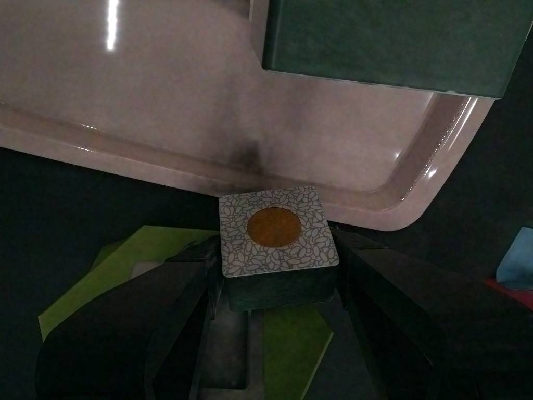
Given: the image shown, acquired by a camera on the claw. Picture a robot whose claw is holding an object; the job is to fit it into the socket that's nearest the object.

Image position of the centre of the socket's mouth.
[191, 324]
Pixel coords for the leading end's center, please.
[274, 263]
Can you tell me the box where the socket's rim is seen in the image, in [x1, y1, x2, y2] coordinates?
[114, 270, 251, 389]
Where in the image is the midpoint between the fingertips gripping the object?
[274, 237]
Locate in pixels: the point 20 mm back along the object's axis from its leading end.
[273, 228]
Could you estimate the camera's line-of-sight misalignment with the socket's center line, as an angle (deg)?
28 degrees
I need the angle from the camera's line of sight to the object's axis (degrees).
37 degrees
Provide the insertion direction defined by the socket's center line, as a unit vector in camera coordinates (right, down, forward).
[-0.14, 0.71, 0.69]
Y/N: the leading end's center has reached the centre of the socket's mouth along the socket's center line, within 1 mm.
no
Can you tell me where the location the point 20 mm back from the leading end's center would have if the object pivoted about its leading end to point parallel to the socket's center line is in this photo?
[283, 228]
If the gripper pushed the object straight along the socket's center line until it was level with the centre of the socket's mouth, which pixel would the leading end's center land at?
[271, 276]
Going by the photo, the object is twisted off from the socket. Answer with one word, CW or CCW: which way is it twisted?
CCW
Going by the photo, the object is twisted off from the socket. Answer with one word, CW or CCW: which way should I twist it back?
CW
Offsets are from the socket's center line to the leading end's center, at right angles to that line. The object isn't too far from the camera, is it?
Yes, it is.
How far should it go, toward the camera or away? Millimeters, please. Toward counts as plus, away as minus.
+24.2 mm
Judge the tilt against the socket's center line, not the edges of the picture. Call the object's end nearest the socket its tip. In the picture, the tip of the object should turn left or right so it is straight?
left
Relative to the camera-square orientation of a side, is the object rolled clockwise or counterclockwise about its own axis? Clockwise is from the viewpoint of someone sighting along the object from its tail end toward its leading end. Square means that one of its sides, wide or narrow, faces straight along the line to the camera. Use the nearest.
counterclockwise
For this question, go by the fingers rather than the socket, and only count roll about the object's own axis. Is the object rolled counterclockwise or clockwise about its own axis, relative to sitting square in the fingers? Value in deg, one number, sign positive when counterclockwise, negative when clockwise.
5
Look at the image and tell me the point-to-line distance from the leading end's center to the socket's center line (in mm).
35.8 mm
